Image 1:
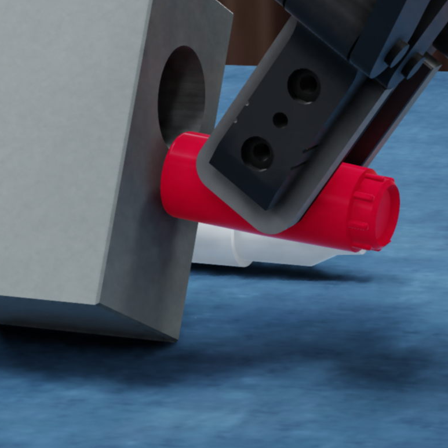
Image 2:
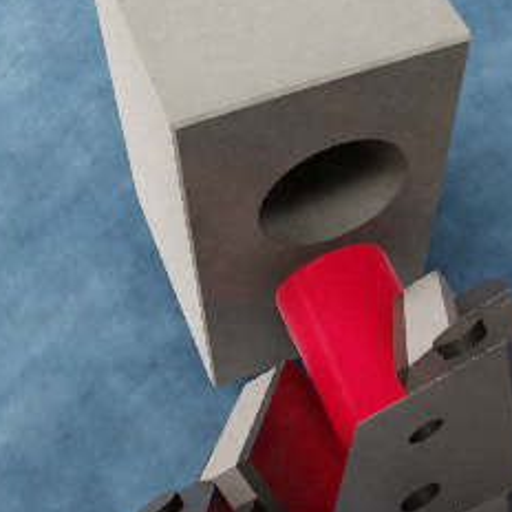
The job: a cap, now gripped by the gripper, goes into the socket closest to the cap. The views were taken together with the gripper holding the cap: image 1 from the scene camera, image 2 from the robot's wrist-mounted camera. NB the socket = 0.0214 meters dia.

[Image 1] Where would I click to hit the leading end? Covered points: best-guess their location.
x=180, y=173
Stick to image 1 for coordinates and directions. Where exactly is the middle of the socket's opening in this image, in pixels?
x=181, y=100
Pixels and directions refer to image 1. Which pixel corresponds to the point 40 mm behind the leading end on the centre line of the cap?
x=369, y=211
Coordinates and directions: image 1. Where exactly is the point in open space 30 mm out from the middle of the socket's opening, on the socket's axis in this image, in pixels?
x=322, y=108
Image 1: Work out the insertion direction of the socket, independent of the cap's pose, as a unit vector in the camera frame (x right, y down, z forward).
[-0.90, -0.07, 0.42]
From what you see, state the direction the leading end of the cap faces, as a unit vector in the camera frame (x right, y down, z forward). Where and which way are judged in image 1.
[-0.89, -0.19, 0.41]
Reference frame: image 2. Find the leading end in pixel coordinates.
x=329, y=276
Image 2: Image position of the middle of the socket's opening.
x=334, y=194
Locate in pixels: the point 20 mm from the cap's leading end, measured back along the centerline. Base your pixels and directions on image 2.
x=390, y=399
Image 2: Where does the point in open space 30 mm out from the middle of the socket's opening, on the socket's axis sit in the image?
x=434, y=388
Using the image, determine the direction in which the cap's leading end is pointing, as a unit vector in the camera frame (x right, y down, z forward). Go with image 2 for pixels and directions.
[-0.40, -0.84, 0.36]
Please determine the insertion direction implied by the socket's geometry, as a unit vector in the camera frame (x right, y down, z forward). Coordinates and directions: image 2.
[-0.38, -0.80, 0.46]
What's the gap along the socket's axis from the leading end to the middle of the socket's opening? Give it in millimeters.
3.1 mm
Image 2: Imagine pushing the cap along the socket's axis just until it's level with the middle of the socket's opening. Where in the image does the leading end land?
x=321, y=259
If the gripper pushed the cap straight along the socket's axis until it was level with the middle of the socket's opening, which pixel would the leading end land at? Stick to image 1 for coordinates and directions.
x=165, y=172
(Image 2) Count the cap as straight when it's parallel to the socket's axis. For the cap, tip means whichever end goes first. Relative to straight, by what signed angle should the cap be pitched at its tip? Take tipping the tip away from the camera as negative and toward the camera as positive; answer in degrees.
-6°
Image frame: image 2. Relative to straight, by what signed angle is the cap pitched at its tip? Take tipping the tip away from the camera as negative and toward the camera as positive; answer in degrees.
+6°
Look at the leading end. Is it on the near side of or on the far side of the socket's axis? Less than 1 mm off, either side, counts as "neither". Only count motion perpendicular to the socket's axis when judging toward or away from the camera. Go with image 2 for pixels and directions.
Far side
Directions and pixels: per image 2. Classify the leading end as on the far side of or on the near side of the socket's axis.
Far side
